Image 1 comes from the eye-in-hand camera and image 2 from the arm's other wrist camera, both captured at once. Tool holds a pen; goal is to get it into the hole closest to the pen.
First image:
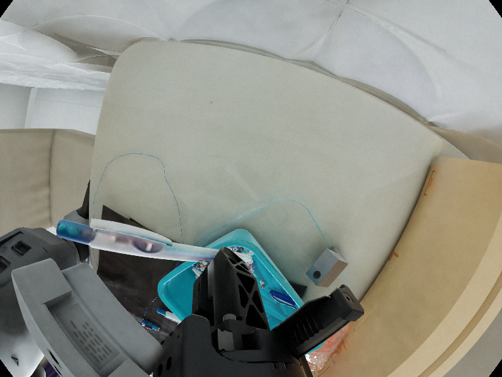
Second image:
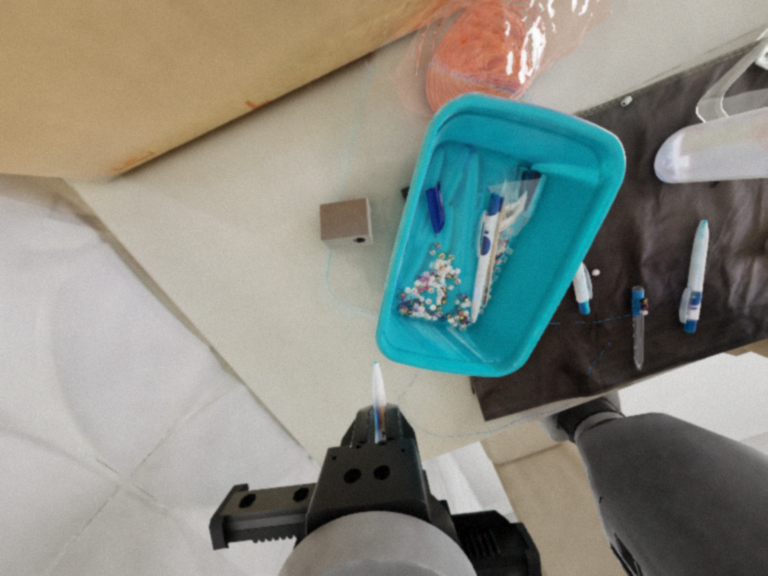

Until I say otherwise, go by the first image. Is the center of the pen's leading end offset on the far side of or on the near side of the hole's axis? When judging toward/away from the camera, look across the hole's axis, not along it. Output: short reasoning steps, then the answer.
The first image: leading end at [250, 258], hole at [316, 274]
The second image: leading end at [375, 362], hole at [359, 240]
Let g be the gap along the axis, d the offset away from the first image's camera, and s the offset downward in the first image
s ≈ 0.3 mm
In the first image it looks 55.8 mm out along the axis: 0.49 g + 0.87 d = 55.8
In the second image it looks 93.8 mm out along the axis: 0.92 g + 0.3 d - 0.27 s = 93.8
Solving: g = 99.4 mm, d = 8.2 mm
Answer: far side
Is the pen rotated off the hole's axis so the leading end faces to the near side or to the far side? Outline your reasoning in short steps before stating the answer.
Leading end at [250, 258]
50 mm back along its center line: [203, 254]
If it were straight, that would be at [199, 242]
The difference has a component of 5.7 px to the near side
At about 0.72 px/mm, that's 5.7 / 0.72 = 7.9 mm
Its back end leans asin(7.9 / 50) = 9° that way, so its leading end points to the far side
Answer: far side
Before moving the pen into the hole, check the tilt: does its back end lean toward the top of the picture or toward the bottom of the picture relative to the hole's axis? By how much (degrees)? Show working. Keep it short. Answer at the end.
Leading end at [250, 258]
50 mm back along its center line: [203, 254]
If it were straight, that would be at [199, 242]
The difference has a component of 10.1 px toward the bottom of the picture
At about 1.45 px/mm, that's 10.1 / 1.45 = 7.0 mm
Its back end leans asin(7.0 / 50) = 8° that way, so its leading end points toward the top of the picture
Answer: 8 deg down
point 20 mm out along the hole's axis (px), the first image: [308, 272]
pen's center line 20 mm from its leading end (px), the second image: [378, 389]
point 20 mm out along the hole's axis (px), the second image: [361, 262]
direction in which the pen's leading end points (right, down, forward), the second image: [-0.10, -0.91, 0.40]
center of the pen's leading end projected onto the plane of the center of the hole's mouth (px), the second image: [366, 242]
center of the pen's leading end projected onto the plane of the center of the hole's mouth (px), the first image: [310, 273]
